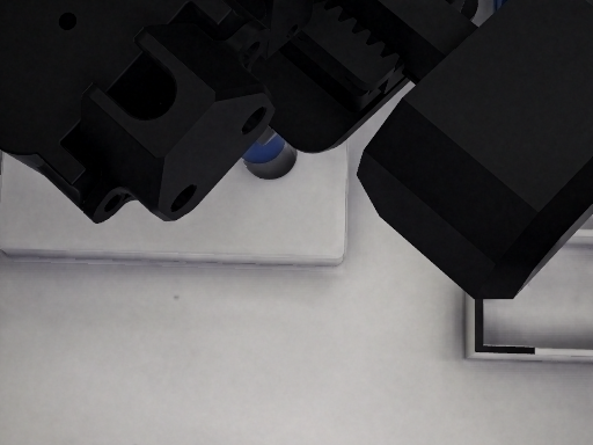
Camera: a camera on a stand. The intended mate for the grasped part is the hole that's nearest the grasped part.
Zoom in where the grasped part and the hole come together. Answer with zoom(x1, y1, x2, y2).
zoom(190, 70, 330, 210)
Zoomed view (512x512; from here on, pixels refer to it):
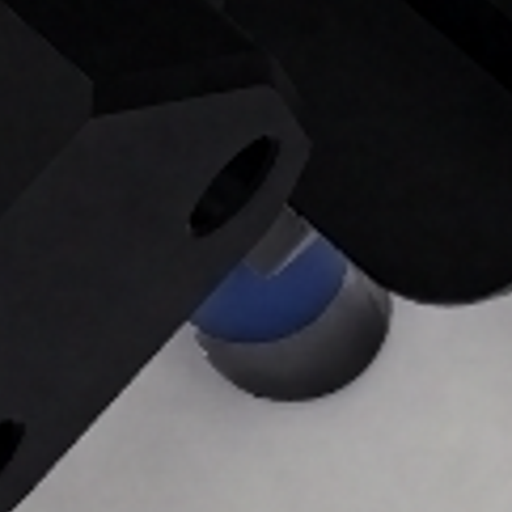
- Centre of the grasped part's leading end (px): [253, 251]
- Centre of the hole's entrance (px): [290, 303]
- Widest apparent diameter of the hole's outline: 200 px
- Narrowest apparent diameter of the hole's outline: 193 px
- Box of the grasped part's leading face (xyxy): [157, 159, 348, 344]
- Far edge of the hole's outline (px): [286, 206]
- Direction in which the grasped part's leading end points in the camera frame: [0.07, 0.21, 0.97]
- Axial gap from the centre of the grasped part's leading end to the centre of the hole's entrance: 1.8 mm
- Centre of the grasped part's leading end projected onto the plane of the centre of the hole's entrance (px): [253, 257]

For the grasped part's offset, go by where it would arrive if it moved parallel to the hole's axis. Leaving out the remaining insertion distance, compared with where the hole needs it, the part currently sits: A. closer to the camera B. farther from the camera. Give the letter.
B

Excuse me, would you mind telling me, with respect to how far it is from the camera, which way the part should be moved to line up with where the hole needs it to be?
Nearer the camera

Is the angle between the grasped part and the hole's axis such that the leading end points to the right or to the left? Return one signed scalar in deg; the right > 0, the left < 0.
5
